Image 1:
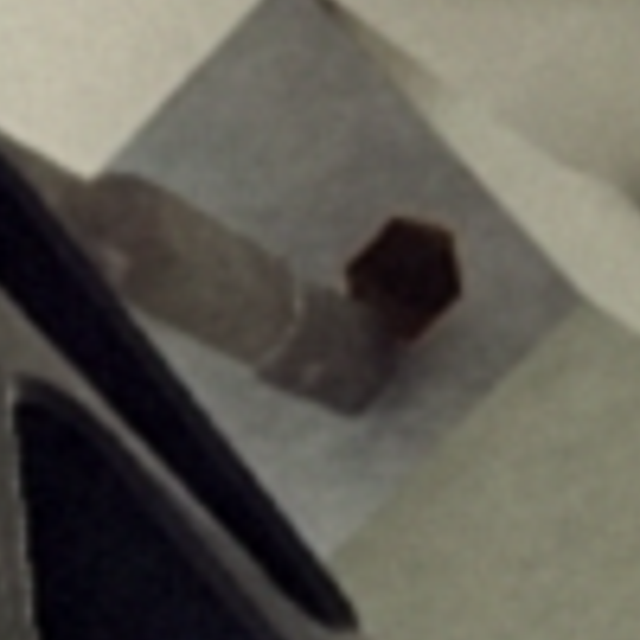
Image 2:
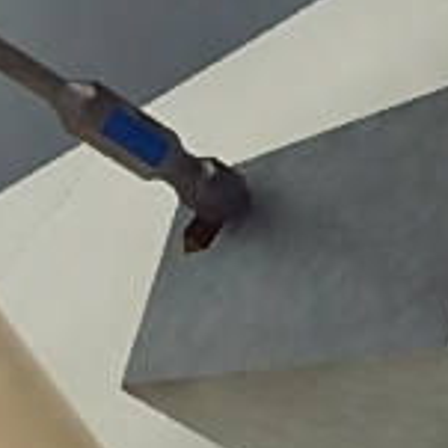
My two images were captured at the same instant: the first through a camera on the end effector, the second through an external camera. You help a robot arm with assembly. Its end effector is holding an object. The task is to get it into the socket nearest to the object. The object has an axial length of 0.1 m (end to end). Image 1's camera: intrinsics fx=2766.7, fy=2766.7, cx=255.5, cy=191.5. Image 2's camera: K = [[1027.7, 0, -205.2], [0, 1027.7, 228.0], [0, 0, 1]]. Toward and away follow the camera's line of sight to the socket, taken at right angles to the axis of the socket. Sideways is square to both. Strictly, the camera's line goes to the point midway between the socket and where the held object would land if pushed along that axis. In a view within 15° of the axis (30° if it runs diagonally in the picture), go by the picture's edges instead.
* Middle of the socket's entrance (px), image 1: [402, 279]
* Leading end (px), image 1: [354, 367]
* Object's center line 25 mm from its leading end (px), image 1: [110, 232]
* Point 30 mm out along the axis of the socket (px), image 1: [111, 101]
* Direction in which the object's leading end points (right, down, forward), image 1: [0.53, 0.32, 0.79]
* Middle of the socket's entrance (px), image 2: [202, 228]
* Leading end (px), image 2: [234, 203]
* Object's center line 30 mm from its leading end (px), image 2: [46, 84]
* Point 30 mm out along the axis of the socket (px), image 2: [20, 114]
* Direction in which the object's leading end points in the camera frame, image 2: [0.85, 0.48, 0.21]
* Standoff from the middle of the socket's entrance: 0.5 mm
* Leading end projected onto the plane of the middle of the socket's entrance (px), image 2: [237, 205]
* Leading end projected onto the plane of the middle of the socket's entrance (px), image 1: [358, 369]
